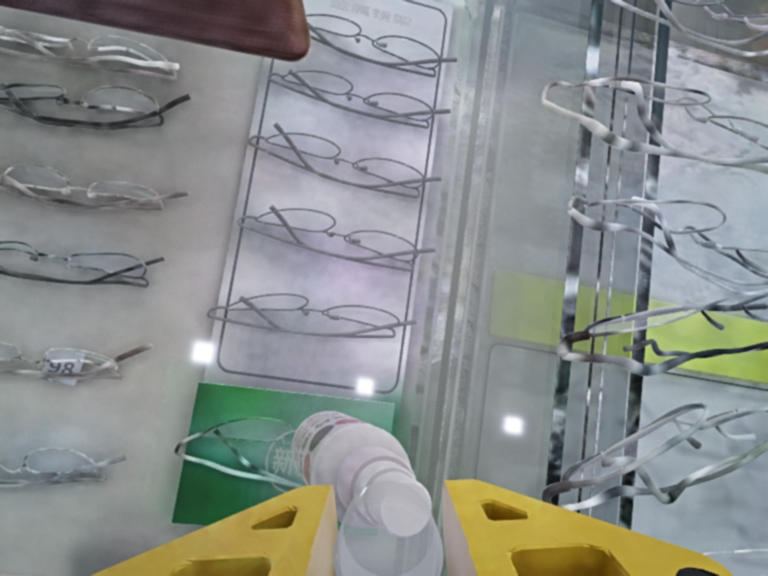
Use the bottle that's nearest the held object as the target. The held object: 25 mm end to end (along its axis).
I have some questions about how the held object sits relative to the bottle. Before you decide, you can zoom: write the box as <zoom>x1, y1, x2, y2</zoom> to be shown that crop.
<zoom>240, 296, 520, 576</zoom>
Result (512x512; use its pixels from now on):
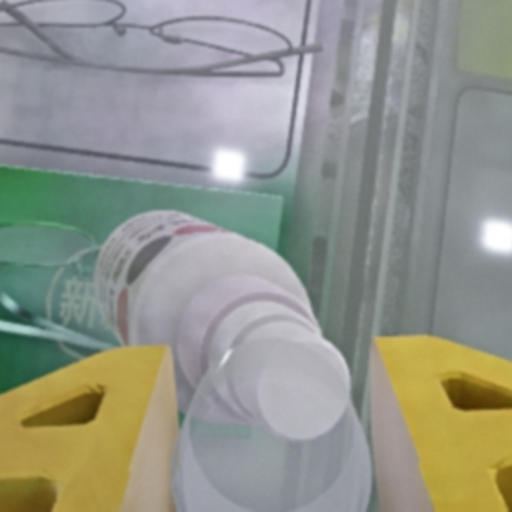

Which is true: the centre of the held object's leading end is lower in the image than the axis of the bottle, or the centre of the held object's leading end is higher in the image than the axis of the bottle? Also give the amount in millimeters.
higher, 2.0 mm

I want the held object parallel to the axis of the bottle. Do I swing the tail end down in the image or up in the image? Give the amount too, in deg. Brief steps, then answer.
Leading end at [271, 424]
20 mm back along its center line: [271, 463]
If it were straight, that would be at [329, 482]
The difference has a component of 20.9 px up in the image
At about 12.79 px/mm, that's 20.9 / 12.79 = 1.6 mm
Its tail end leans asin(1.6 / 20) = 5° that way, so its leading end points down in the image
Final answer: down, 5°

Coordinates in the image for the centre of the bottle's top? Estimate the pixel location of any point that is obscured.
[303, 389]

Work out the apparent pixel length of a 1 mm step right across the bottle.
8.0

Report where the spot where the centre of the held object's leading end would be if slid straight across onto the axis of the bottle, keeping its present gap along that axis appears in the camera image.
[364, 439]

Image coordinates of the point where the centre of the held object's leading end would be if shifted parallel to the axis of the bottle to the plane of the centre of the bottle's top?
[224, 376]
